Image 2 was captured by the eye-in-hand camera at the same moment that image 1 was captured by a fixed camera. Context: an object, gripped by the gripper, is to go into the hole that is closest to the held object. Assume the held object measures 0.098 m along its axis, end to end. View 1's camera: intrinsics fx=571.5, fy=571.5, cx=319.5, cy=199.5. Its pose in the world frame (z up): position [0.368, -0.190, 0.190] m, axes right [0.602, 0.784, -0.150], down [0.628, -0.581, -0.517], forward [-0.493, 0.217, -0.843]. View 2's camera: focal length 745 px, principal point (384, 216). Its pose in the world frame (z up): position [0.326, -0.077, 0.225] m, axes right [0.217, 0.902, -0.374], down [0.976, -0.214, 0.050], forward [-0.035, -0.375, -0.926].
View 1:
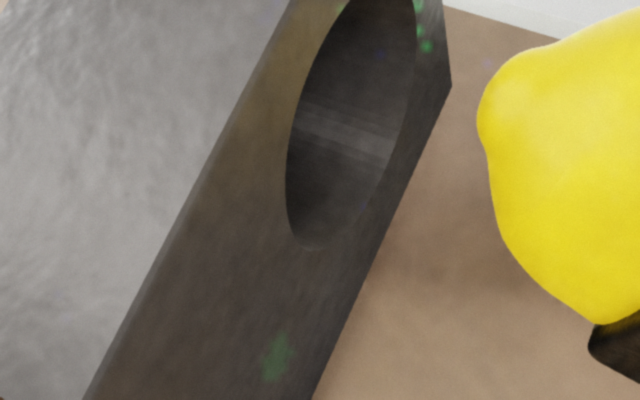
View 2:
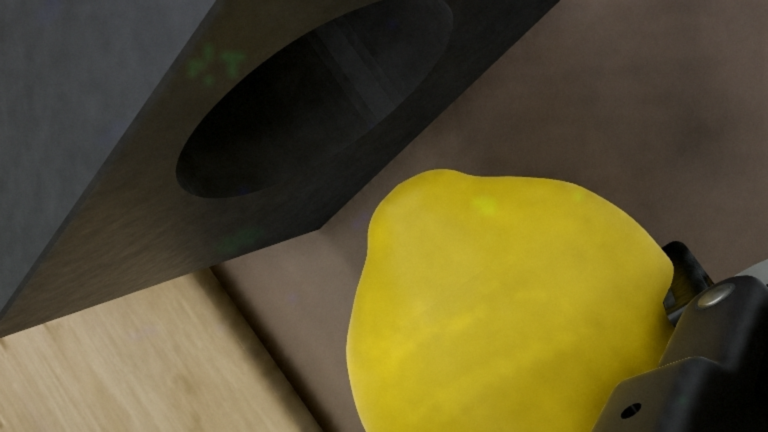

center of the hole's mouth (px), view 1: (359, 124)
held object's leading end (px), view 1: (486, 85)
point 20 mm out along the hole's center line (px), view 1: (438, 150)
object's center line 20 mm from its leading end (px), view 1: (577, 132)
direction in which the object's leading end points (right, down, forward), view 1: [-0.84, -0.51, 0.20]
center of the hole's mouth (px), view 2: (321, 108)
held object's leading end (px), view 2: (399, 183)
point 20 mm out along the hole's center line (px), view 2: (374, 184)
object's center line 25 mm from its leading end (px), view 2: (477, 296)
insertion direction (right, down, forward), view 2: [-0.56, -0.81, 0.18]
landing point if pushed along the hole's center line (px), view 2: (319, 71)
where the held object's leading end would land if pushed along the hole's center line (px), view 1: (371, 52)

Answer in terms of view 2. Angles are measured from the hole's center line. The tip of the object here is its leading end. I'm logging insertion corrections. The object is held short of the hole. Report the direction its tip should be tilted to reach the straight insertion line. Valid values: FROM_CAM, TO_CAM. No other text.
FROM_CAM

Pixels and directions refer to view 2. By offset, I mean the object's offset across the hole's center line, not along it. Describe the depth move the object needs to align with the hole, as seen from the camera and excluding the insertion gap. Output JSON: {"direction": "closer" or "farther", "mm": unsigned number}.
{"direction": "farther", "mm": 16.9}

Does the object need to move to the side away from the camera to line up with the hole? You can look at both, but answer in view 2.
Yes
